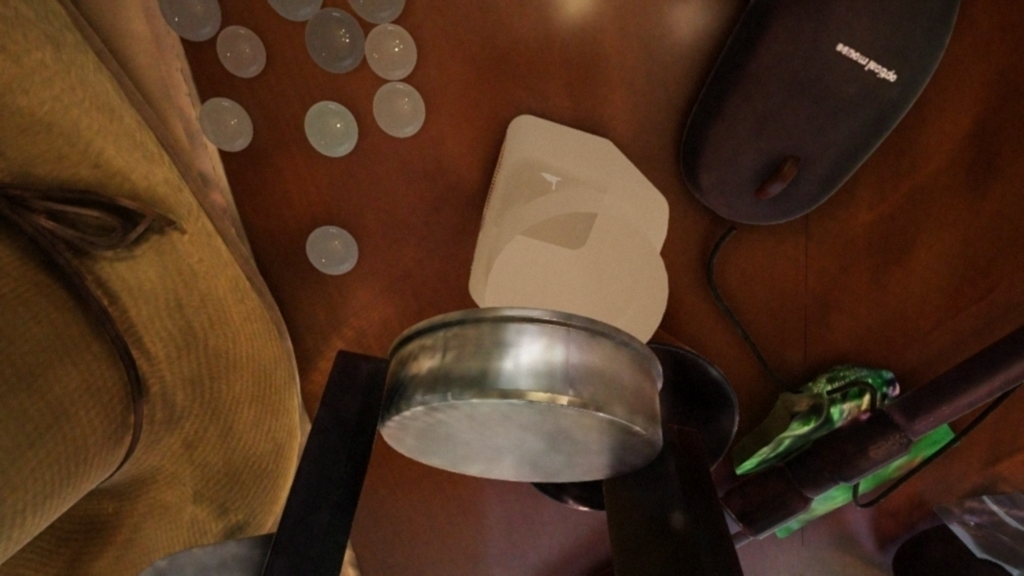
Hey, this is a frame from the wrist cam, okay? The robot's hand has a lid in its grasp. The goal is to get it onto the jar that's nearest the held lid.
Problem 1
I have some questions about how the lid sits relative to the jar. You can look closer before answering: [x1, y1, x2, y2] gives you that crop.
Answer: [250, 36, 790, 576]
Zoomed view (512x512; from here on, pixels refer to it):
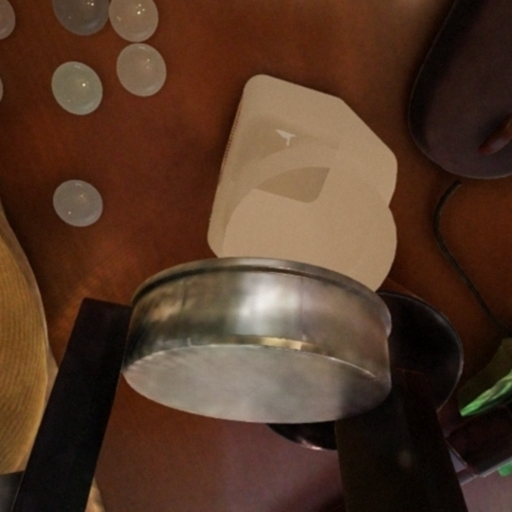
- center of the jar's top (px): x=309, y=250
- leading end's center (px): x=258, y=321
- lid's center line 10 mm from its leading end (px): x=254, y=379
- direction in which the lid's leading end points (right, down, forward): [0.08, -0.84, 0.54]
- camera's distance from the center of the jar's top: 10.7 cm
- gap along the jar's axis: 25.4 mm
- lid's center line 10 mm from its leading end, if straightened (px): x=259, y=360
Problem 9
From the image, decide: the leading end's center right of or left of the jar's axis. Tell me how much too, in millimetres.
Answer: left, 11.2 mm
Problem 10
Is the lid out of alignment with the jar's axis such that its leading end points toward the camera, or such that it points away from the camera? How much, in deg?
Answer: toward, 30°
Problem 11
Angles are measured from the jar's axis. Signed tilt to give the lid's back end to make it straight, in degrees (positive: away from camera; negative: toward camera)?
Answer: -30°
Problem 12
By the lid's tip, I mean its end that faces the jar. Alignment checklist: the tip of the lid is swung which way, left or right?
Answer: right
